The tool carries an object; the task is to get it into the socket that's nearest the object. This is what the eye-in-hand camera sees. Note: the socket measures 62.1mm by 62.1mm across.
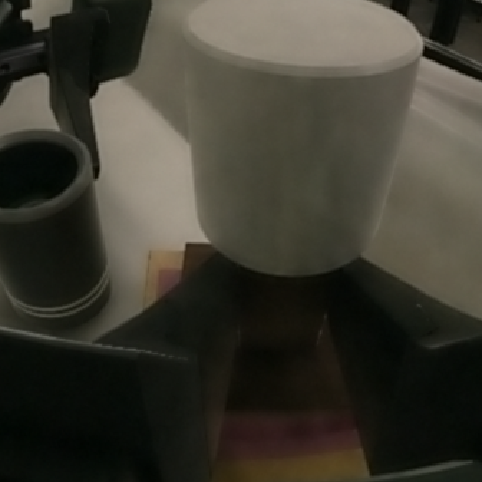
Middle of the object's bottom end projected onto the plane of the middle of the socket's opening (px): [267, 356]
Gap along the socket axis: 18.3 mm
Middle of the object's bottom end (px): [275, 330]
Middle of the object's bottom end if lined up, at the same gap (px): [272, 328]

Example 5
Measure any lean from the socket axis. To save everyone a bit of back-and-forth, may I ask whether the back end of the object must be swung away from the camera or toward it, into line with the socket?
Away

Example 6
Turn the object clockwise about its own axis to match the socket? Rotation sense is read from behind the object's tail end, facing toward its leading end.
No

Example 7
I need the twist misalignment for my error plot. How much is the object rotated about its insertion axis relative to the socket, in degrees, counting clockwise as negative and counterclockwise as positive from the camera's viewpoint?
-5°
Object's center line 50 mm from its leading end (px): [287, 218]

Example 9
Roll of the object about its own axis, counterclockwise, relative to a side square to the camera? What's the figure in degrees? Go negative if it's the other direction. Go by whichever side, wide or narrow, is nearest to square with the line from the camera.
8
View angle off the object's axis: 30°

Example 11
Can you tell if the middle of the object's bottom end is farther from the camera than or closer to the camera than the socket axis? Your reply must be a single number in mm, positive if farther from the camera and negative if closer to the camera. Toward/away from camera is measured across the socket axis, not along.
-0.4
